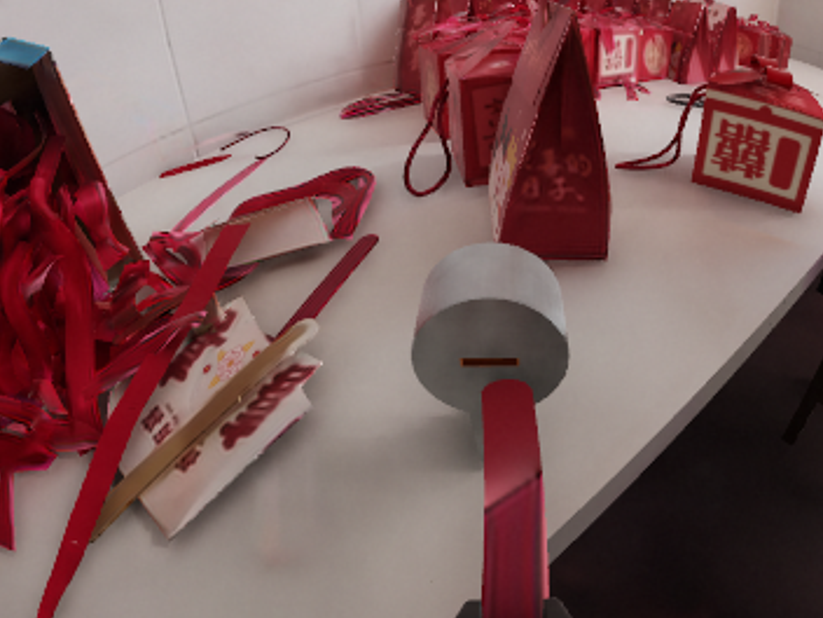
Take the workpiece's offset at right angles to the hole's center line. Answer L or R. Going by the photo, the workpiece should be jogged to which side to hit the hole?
L

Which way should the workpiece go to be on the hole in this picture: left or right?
left
